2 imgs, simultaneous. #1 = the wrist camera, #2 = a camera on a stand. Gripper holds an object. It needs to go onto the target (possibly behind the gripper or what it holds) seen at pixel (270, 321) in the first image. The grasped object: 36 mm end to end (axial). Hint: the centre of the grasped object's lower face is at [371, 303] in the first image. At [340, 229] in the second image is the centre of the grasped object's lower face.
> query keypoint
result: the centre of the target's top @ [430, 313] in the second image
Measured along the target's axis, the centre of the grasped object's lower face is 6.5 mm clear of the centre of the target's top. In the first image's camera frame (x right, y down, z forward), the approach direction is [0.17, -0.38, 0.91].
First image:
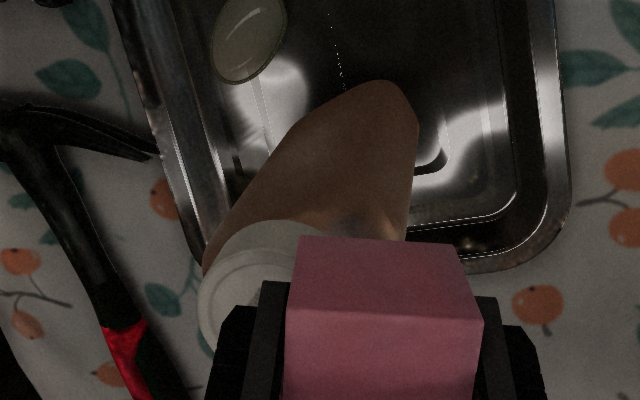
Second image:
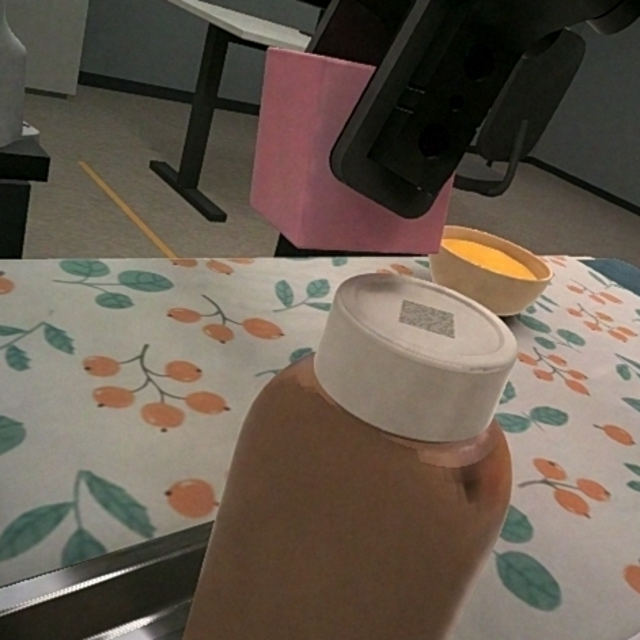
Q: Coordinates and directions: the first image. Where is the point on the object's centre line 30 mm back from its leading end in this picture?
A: [377, 375]
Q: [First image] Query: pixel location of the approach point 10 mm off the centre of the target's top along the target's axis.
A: [260, 343]
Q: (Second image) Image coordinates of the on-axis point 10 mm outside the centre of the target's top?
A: [445, 271]
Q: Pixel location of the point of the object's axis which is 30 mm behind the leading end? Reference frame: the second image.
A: [361, 95]
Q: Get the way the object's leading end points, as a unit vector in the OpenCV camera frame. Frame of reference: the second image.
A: [-0.19, 0.94, 0.28]
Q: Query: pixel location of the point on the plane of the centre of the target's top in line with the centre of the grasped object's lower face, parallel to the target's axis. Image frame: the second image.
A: [332, 255]
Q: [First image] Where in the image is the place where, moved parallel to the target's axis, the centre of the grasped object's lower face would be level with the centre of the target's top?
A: [374, 289]
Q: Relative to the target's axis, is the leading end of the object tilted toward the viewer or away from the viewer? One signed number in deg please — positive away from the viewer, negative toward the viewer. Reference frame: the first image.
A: +6
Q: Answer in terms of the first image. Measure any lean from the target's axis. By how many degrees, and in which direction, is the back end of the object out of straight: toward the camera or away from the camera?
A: 6°, toward the camera
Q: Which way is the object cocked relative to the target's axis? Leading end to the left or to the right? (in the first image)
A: left
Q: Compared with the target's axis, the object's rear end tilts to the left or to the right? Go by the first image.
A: right
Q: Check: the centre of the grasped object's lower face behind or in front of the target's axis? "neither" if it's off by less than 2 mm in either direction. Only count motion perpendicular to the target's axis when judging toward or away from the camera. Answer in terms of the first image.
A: in front
